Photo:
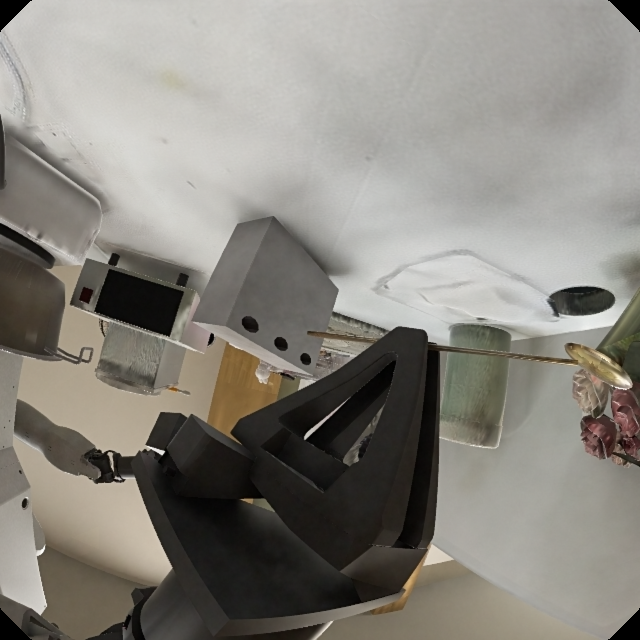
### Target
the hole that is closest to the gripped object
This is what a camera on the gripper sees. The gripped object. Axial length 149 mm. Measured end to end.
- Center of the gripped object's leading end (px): (308, 333)
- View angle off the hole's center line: 50°
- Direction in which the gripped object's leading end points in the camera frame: [-0.70, -0.05, 0.71]
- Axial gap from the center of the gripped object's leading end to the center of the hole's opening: 16.4 mm
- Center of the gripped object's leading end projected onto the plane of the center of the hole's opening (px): (285, 330)
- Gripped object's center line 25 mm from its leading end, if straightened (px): (349, 338)

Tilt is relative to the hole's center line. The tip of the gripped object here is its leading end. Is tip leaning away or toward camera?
away

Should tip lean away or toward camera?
toward

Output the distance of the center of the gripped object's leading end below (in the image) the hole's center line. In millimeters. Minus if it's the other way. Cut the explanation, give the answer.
-8.0

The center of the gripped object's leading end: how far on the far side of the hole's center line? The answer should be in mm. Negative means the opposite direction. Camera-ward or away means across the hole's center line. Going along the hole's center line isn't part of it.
1.7

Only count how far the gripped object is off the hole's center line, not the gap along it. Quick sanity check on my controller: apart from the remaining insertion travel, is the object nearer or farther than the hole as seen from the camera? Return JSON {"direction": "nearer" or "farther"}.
{"direction": "farther"}
